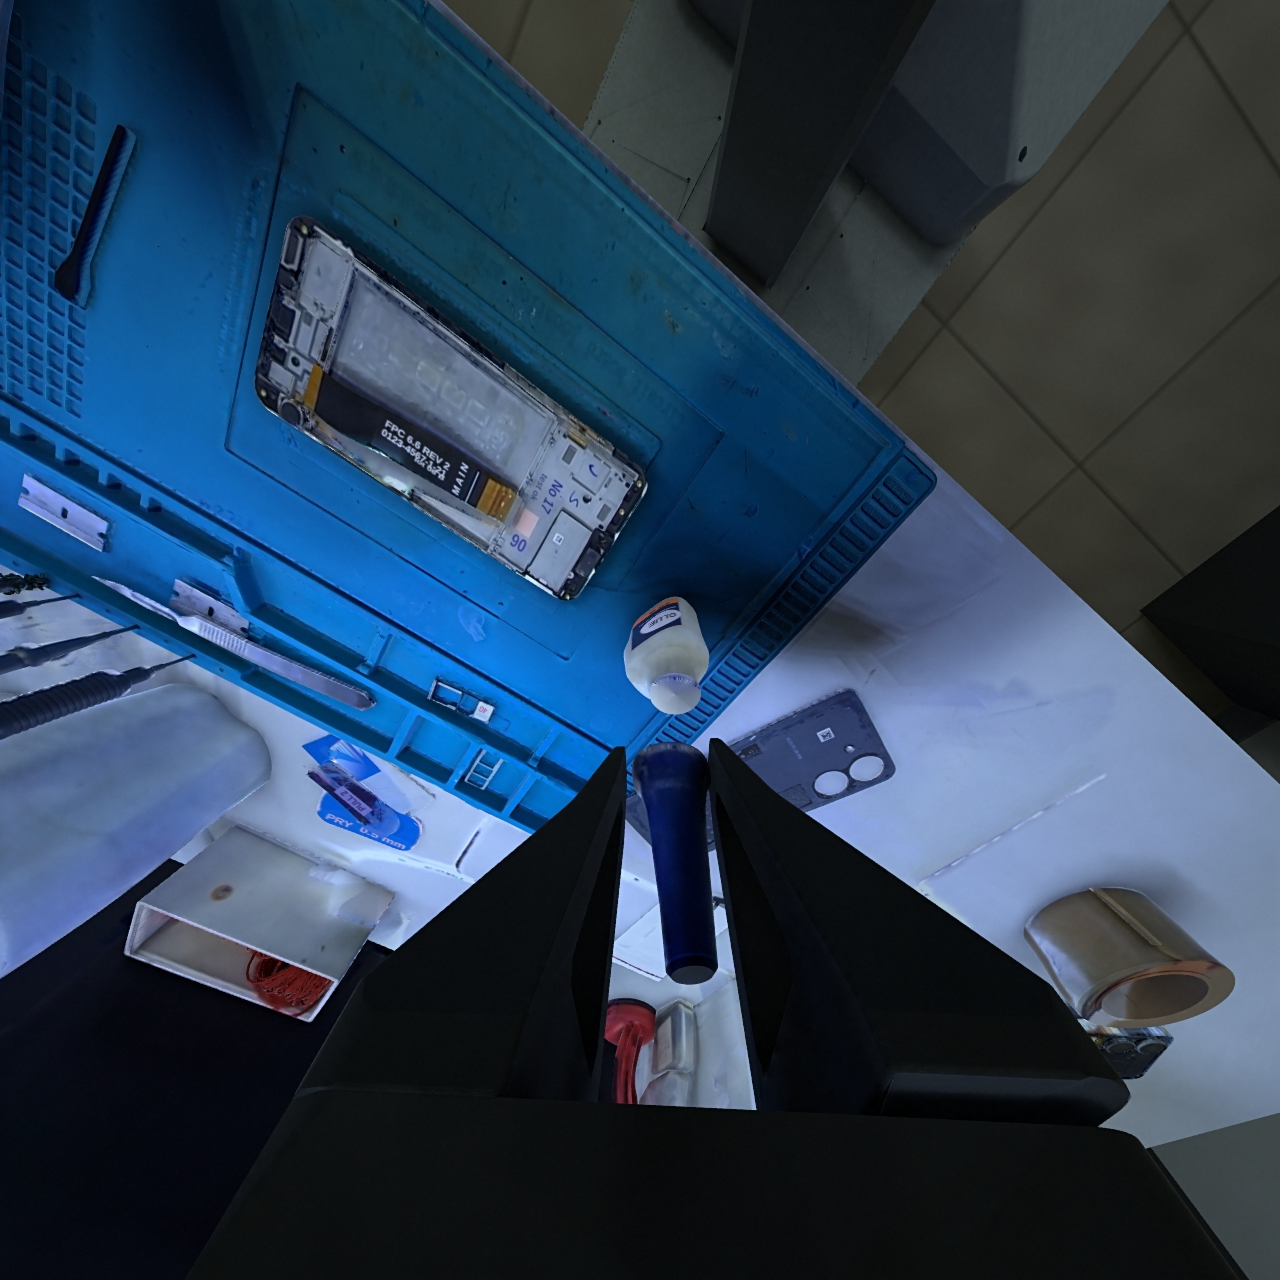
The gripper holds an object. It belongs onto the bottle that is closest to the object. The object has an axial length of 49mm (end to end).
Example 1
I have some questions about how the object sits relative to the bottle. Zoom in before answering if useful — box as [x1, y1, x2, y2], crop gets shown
[430, 560, 920, 1050]
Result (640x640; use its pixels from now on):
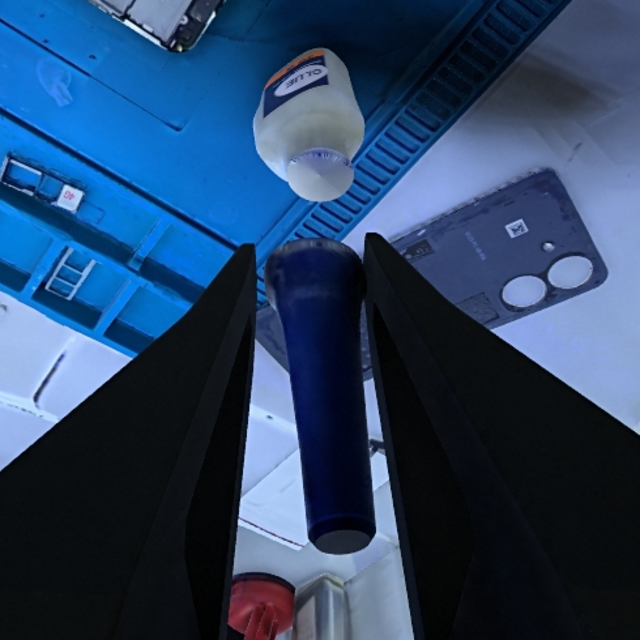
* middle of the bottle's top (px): x=319, y=175
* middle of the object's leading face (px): x=313, y=270
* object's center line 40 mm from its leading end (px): x=337, y=472
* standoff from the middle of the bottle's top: 23.9 mm
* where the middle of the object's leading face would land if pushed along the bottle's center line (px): x=310, y=209

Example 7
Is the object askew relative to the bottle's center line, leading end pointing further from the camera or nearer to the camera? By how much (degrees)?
nearer, 6°

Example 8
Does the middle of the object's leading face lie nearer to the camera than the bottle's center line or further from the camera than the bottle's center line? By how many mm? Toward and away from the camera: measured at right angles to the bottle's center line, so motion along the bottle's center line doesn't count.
further, 10.4 mm

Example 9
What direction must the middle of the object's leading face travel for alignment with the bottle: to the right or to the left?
right

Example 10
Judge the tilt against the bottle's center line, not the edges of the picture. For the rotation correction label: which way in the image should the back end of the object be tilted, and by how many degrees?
Left, 3°

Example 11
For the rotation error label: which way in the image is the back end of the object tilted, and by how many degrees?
Right, 3°
